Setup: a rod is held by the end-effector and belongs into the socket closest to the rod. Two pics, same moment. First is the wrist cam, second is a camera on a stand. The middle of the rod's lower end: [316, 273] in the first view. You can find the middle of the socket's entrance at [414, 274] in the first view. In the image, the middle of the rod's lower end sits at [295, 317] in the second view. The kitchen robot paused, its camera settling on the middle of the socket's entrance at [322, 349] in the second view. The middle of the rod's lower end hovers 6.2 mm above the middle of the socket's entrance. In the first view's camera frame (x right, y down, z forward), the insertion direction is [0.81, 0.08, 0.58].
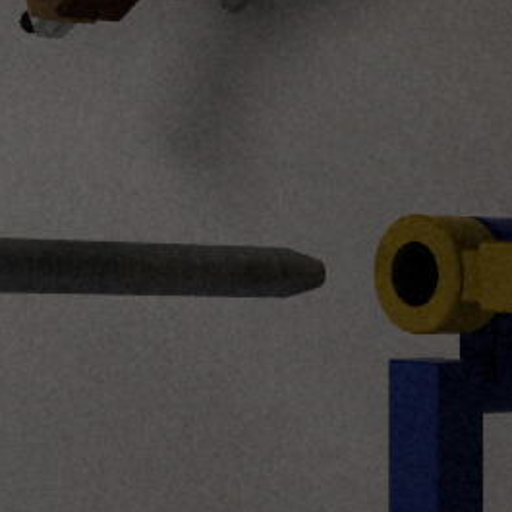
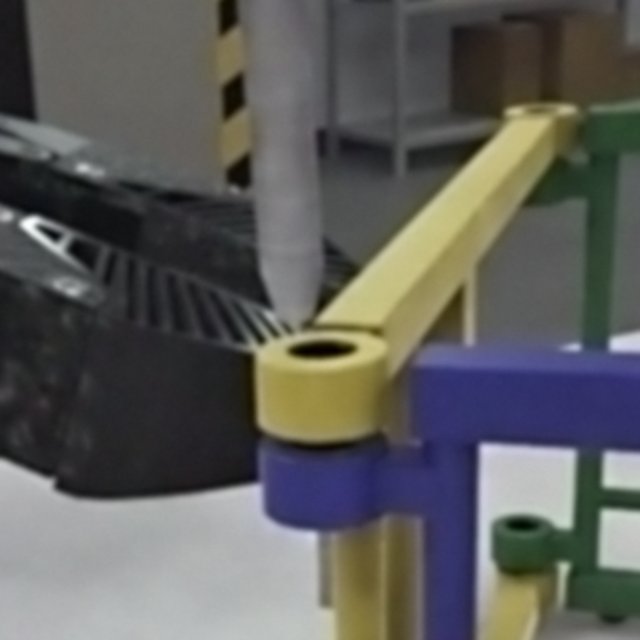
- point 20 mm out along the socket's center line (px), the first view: [287, 273]
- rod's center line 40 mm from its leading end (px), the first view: [28, 265]
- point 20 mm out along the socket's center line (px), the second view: [317, 157]
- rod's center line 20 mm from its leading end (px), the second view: [280, 112]
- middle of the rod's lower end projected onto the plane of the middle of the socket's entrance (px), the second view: [297, 378]
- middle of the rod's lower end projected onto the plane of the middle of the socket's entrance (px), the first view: [354, 273]
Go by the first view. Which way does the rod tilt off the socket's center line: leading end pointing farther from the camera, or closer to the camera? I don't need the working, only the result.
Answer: closer
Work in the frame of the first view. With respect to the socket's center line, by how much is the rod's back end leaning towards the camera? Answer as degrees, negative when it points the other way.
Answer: -5
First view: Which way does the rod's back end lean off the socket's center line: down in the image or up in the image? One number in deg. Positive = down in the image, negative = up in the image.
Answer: -1
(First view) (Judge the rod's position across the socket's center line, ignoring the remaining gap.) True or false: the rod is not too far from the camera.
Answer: False
